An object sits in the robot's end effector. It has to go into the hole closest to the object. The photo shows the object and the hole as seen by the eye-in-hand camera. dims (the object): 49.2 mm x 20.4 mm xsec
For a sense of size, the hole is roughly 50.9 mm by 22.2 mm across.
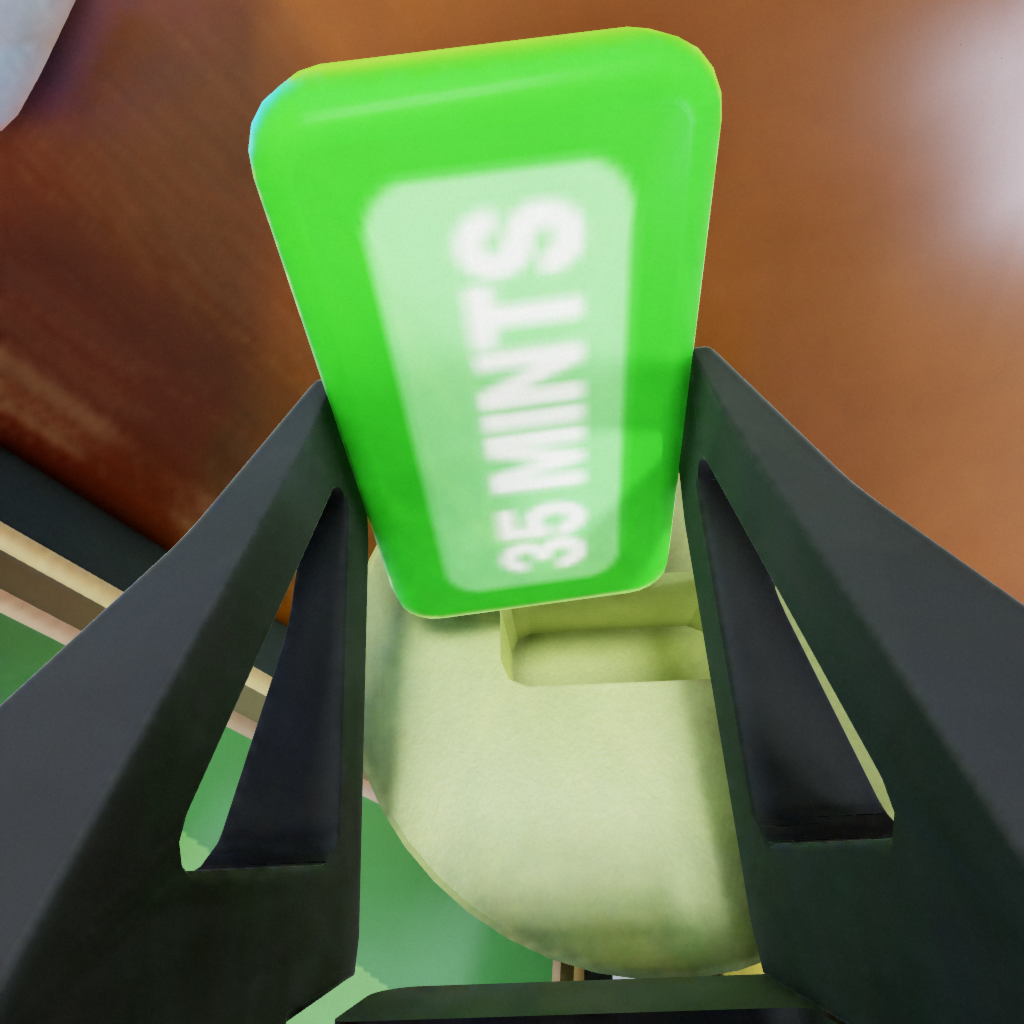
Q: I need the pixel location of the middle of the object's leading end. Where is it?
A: (530, 574)

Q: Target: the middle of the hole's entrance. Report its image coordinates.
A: (626, 626)

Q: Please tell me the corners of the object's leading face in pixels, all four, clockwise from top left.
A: (418, 557), (630, 528), (653, 594), (417, 627)

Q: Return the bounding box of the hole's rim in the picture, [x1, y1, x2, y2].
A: [499, 568, 768, 687]

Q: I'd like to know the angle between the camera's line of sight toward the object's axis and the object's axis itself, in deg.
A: 42°

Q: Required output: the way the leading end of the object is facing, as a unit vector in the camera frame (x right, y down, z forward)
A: [0.09, 0.74, 0.67]

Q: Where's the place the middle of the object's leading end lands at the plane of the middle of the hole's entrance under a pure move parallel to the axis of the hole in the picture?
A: (532, 597)

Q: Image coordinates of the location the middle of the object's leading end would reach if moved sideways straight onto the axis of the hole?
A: (633, 605)

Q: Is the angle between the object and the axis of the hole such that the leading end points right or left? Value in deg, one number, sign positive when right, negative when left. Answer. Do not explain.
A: +4

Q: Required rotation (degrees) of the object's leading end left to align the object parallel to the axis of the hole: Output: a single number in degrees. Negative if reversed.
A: +4

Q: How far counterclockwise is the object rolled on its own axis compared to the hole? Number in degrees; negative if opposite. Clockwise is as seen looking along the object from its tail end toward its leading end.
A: +6

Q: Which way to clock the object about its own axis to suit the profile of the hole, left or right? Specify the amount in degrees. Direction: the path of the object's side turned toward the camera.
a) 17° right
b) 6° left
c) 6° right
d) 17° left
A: b

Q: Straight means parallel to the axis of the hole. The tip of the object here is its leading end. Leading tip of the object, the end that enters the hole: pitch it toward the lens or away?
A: Away

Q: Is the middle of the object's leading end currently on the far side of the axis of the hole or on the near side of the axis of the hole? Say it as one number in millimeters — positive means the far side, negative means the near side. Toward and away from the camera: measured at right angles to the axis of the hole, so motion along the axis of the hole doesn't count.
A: +4
